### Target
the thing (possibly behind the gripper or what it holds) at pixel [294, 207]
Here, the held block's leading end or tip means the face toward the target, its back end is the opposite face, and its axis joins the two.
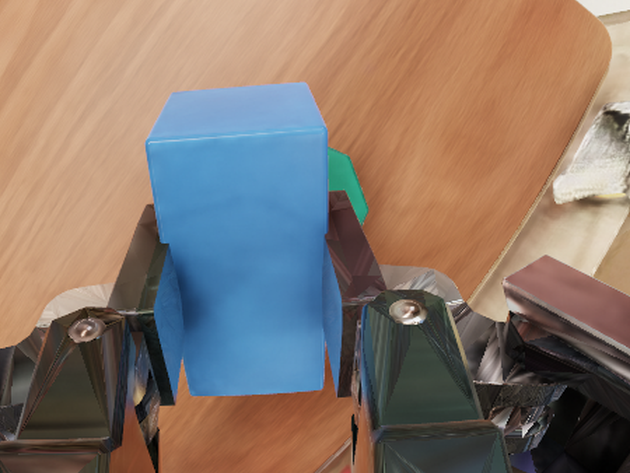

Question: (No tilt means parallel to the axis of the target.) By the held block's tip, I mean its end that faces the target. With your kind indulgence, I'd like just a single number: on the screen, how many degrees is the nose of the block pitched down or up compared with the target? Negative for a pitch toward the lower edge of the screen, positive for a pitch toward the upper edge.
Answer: +24°
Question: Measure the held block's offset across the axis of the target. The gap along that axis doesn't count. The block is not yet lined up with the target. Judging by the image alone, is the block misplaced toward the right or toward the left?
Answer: Toward the left
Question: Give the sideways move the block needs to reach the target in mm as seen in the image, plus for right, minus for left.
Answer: +10 mm
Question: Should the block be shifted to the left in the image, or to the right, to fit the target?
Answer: It should be shifted to the right.
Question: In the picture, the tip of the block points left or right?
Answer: left
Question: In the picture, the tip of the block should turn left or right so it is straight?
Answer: right
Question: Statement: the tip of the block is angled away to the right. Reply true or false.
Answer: false
